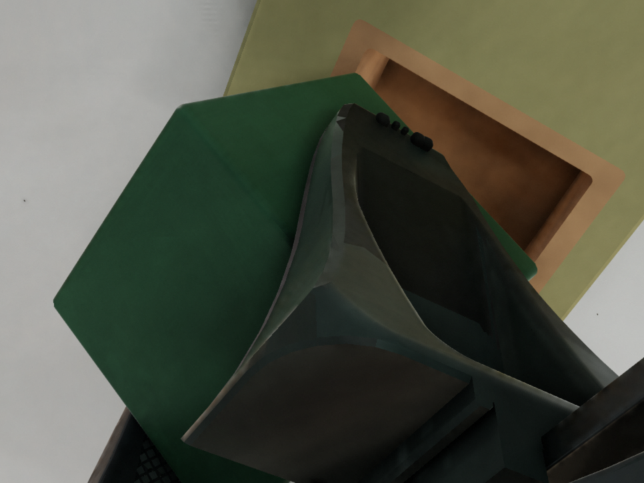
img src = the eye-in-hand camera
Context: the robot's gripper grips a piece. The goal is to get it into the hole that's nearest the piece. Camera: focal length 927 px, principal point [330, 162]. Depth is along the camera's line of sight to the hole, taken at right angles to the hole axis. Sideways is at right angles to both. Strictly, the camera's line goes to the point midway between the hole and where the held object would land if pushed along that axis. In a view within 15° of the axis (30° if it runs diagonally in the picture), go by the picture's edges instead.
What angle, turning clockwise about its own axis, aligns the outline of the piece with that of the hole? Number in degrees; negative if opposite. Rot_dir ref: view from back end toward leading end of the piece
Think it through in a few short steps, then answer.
Across its leading end, its midline runs from [290, 156] to [456, 349]
Matched to the hole, that would run from [281, 171] to [468, 335]
So it's rolled about 9° clockwise
Final answer: -9
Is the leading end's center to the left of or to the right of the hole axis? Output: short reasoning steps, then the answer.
Leading end at [370, 249], hole at [425, 202]
Gap along the axis ≈ 20.5 mm
Pushed straight in, it lands at [407, 197]
Its miss has a component of 17.9 px to the left
Scale that way ≈ 4.77 px/mm
Offset = 17.9 / 4.77 = 3.8 mm
Final answer: Left
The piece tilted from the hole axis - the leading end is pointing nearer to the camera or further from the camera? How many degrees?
Further, 8°
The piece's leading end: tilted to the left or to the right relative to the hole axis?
Right
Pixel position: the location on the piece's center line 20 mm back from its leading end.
[310, 278]
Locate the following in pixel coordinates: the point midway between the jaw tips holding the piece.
[290, 248]
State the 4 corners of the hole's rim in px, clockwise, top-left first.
[367, 44], [595, 178], [476, 342], [286, 222]
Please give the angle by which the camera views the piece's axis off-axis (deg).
36°
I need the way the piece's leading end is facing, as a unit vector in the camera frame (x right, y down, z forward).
[0.56, -0.18, 0.81]
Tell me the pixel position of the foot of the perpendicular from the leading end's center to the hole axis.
[390, 255]
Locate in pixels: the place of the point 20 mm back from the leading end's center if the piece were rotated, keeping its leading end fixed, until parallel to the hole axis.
[327, 309]
